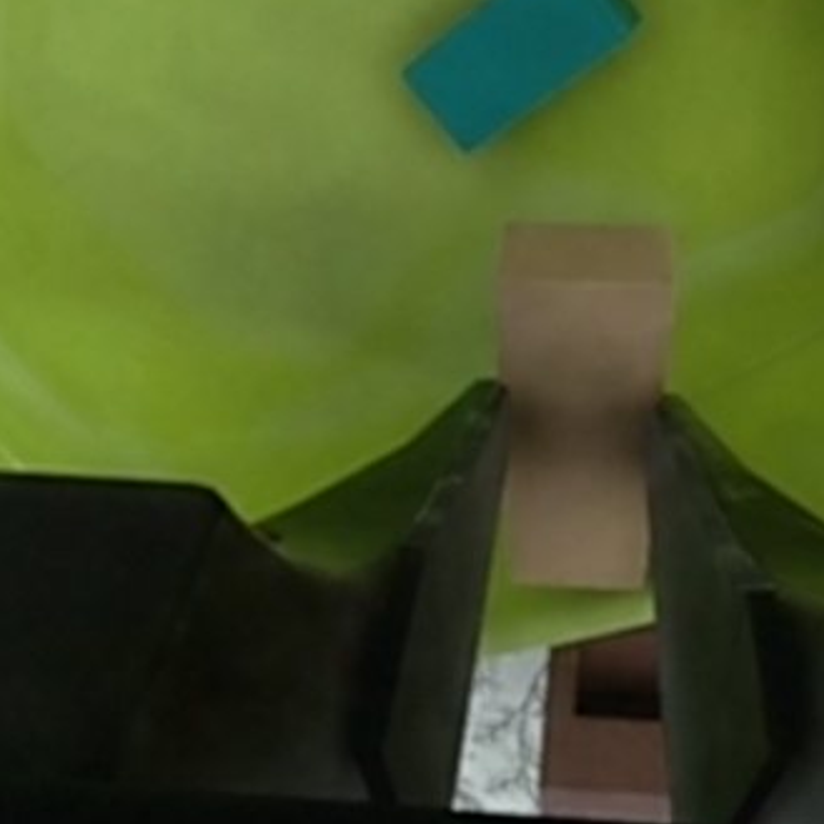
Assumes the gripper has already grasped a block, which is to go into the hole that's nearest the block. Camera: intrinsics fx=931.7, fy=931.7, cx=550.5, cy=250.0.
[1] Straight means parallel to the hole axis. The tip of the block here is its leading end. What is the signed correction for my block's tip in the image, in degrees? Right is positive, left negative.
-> 2°

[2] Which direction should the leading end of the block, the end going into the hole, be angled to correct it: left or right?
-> right

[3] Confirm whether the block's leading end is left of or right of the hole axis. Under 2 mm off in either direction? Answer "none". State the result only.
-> left

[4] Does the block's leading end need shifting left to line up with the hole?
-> no

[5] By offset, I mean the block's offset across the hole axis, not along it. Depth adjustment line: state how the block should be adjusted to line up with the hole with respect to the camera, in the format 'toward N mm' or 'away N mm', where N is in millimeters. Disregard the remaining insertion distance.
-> away 2.0 mm

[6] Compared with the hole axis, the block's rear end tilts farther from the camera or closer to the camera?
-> farther

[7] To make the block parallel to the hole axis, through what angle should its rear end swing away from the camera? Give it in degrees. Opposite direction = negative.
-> -7
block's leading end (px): (576, 554)
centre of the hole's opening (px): (627, 684)
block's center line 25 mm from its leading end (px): (579, 472)
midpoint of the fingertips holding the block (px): (582, 369)
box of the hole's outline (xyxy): [570, 647, 683, 723]
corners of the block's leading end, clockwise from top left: (514, 519), (641, 525), (642, 591), (507, 585)
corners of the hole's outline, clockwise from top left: (574, 647), (682, 654), (683, 723), (570, 716)
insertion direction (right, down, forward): [0.04, 0.71, 0.71]
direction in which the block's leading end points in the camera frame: [0.00, 0.78, 0.62]
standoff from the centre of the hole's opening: 71.0 mm
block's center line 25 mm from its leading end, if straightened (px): (573, 486)
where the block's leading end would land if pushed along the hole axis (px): (581, 691)
